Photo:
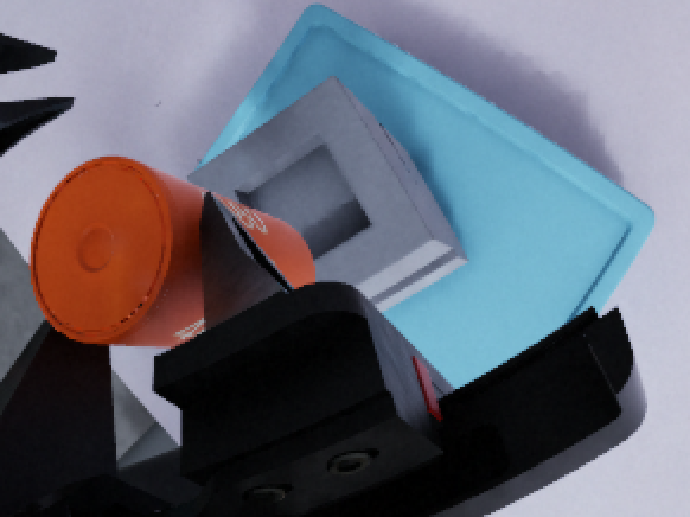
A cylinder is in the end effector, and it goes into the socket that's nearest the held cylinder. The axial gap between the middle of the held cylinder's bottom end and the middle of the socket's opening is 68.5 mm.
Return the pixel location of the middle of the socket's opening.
(299, 206)
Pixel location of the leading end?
(253, 282)
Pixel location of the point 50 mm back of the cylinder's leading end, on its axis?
(168, 264)
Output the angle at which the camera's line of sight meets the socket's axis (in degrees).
21 deg
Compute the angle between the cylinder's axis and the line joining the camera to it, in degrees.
28 deg
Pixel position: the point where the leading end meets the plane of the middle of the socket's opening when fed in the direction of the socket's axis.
(316, 283)
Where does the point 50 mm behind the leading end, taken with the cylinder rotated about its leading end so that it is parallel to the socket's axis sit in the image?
(177, 278)
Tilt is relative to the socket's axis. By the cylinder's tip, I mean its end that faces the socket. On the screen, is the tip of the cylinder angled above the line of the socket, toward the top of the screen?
No
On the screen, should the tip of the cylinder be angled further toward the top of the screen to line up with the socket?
Yes
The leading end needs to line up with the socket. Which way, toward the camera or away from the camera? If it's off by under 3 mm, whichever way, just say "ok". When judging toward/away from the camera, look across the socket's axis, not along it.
Away
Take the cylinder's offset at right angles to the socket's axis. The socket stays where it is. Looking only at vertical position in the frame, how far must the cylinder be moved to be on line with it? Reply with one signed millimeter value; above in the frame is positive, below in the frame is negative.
+32.4 mm
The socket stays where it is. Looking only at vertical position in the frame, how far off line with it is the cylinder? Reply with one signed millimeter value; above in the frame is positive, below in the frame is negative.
-32.4 mm
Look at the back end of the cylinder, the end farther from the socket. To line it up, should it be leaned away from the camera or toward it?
Toward it
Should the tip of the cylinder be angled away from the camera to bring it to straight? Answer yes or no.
yes
